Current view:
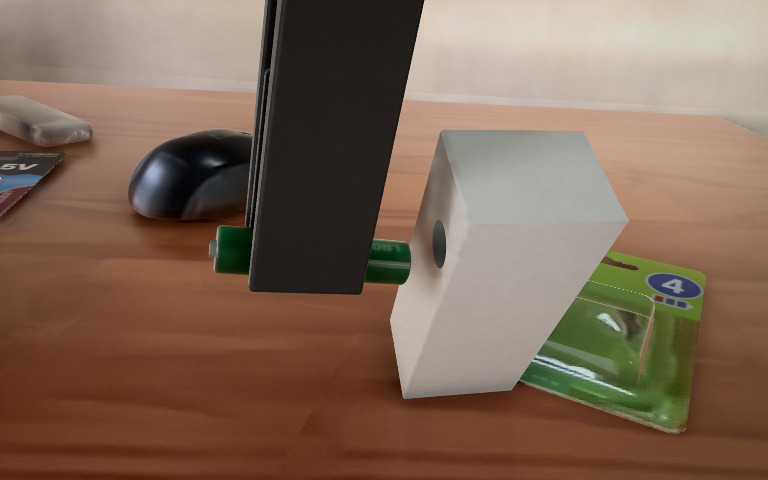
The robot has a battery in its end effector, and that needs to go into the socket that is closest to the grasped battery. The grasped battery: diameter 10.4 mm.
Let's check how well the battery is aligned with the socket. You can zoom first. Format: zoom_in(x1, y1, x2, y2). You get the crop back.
zoom_in(370, 190, 500, 320)
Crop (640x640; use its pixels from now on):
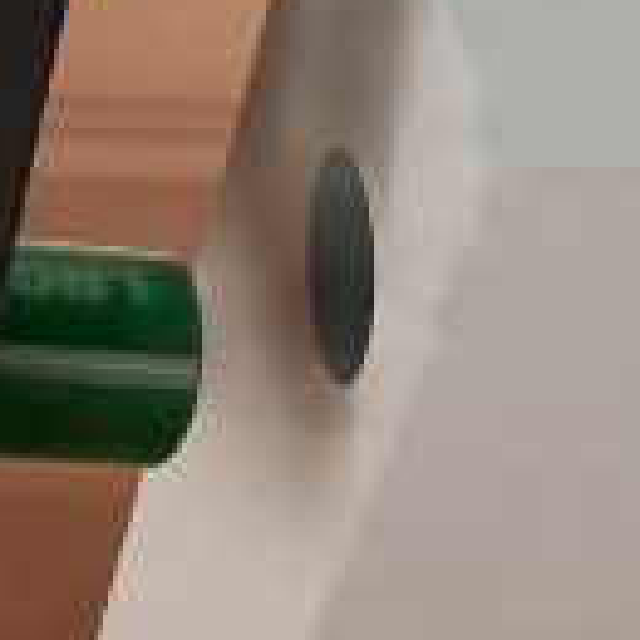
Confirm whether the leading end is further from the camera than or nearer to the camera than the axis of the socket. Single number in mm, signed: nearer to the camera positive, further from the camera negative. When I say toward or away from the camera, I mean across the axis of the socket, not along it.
-2.6
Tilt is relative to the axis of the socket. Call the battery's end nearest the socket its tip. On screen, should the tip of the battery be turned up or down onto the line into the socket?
up
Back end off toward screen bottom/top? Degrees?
Toward screen top, 6°
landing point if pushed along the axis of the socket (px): (328, 355)
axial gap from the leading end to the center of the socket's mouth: 8.0 mm
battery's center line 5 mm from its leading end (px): (70, 353)
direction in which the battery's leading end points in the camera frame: [0.94, 0.08, 0.32]
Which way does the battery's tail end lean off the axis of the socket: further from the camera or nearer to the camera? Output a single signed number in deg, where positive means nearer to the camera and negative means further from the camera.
8
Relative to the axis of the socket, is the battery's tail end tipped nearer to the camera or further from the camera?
nearer
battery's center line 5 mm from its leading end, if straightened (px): (66, 364)
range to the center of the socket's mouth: 14.0 cm
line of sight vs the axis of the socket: 74°
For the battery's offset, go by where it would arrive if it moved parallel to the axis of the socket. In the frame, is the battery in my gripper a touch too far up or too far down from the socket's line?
down
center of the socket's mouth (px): (339, 266)
